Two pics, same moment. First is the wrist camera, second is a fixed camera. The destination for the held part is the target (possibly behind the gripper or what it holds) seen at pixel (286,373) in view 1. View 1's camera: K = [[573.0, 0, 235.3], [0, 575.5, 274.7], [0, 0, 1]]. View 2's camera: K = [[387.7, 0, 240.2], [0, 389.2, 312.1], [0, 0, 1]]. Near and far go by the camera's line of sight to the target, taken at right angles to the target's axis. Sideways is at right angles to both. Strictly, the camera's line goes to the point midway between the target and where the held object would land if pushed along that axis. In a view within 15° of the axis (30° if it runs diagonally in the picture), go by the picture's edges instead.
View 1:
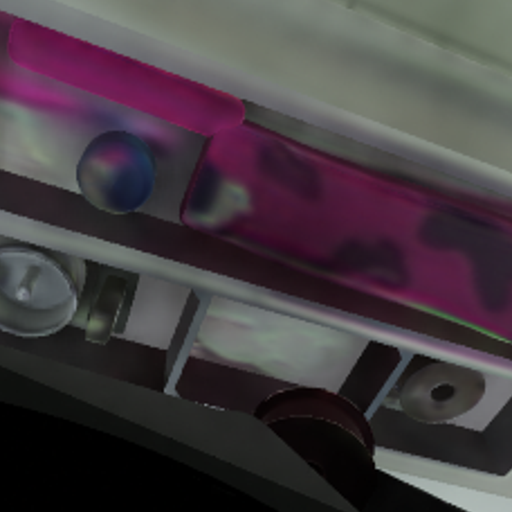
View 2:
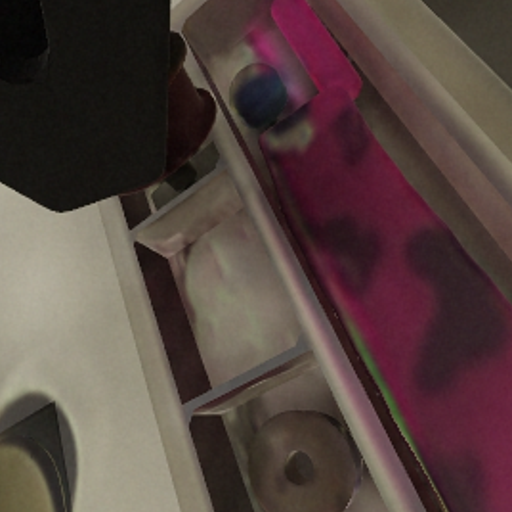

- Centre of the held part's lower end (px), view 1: [308, 442]
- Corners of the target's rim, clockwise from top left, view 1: [213, 294], [408, 350], [347, 439], [170, 396]
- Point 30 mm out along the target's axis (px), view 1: [305, 491]
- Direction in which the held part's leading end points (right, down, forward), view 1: [0.17, -0.35, 0.92]
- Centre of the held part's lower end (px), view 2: [152, 141]
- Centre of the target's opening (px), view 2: [205, 280]
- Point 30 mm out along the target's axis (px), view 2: [99, 219]
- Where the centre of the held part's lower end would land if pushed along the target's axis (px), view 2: [245, 230]
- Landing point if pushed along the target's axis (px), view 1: [288, 324]

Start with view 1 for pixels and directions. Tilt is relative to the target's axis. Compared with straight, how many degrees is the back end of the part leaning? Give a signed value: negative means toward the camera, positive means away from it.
-14°

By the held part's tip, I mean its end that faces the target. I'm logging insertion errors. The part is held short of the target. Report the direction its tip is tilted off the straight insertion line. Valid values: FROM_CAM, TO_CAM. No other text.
FROM_CAM

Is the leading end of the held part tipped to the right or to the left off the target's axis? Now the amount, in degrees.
9° right

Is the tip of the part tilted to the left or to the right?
The tip is tilted to the right.

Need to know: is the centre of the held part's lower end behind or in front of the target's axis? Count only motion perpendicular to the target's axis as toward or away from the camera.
In front

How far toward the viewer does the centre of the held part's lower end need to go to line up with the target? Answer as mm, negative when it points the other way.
-13

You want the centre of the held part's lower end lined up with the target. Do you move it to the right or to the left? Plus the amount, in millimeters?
2 mm left

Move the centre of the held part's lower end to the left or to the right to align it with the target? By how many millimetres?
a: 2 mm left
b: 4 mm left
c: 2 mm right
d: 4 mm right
a

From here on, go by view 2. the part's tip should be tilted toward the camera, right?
no

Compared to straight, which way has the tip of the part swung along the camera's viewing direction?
Toward the camera
